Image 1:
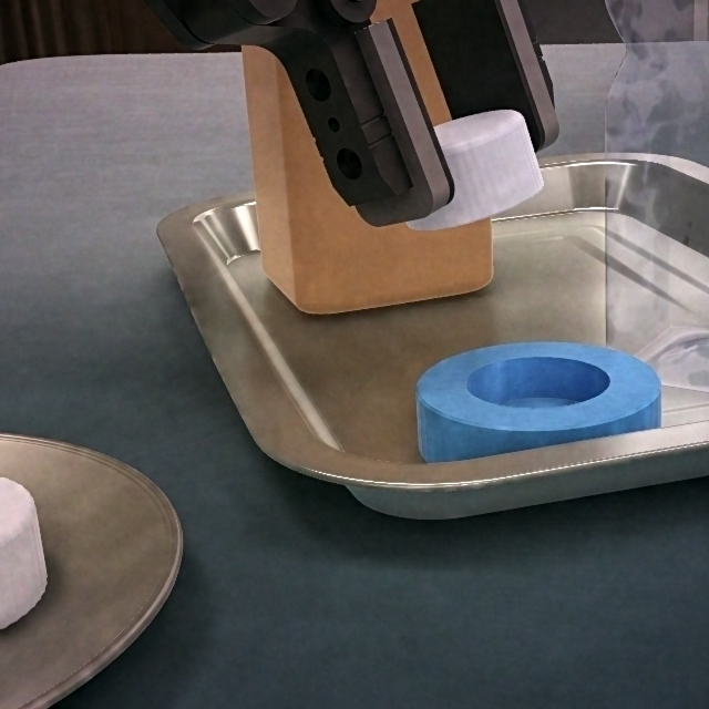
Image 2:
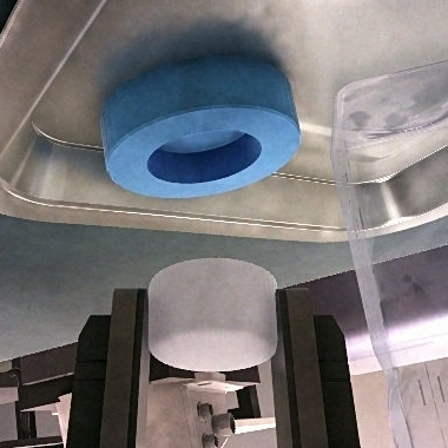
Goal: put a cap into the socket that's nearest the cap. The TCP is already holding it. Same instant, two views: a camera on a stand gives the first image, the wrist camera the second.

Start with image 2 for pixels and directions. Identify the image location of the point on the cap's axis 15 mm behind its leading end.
(213, 348)
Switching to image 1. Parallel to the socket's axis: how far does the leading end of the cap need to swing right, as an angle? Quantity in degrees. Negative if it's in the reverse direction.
-14.1
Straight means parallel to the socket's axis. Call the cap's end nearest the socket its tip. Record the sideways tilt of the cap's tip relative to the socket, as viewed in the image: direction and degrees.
Right, 14.1°
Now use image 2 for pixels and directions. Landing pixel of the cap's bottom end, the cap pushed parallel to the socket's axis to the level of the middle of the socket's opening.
(188, 139)
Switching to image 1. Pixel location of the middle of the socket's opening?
(537, 381)
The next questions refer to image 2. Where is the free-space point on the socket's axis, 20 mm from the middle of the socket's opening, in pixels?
(216, 230)
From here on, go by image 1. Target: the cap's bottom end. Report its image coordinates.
(475, 204)
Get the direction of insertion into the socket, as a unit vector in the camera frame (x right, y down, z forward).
[0.06, 0.94, 0.33]
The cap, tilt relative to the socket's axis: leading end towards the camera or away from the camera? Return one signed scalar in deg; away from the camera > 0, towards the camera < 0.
-0.3
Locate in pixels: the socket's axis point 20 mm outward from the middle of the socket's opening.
(535, 290)
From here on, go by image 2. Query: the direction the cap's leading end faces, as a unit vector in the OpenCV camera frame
[-0.01, -0.90, 0.44]
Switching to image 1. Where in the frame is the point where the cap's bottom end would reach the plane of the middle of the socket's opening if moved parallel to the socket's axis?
(481, 376)
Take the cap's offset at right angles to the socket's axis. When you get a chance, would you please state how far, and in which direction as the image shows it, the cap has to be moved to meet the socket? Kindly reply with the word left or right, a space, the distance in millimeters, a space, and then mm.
right 11.8 mm
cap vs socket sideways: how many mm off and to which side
11.8 mm, left
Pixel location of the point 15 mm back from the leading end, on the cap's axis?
(454, 135)
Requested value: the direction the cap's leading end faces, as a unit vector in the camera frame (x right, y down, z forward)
[0.30, 0.91, 0.29]
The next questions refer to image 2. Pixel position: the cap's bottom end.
(213, 287)
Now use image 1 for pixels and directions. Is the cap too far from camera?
Yes
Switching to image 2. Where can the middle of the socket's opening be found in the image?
(204, 158)
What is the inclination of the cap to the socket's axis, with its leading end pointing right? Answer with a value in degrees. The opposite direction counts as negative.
7.5
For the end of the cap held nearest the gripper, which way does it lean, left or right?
left
